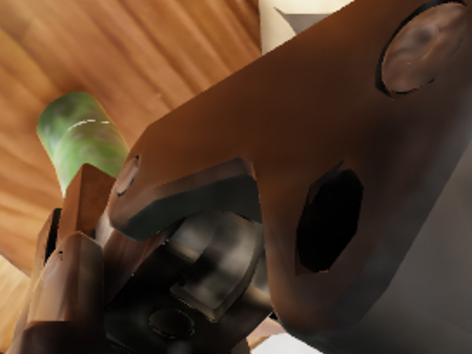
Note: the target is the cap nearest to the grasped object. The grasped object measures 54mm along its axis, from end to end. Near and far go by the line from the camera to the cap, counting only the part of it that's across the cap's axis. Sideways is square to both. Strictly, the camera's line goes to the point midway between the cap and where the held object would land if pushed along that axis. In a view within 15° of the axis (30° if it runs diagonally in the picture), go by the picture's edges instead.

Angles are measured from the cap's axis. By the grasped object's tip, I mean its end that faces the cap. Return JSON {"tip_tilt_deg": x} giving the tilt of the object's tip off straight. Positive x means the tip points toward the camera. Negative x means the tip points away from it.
{"tip_tilt_deg": -17.6}
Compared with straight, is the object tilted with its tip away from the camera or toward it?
It's tilted with its tip away from the camera.
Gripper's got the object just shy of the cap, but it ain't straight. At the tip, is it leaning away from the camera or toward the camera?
Away
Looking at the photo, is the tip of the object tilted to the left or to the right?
To the right.
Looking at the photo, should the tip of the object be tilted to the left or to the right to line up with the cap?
To the left.
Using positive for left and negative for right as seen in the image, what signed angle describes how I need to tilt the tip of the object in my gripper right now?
5.1°
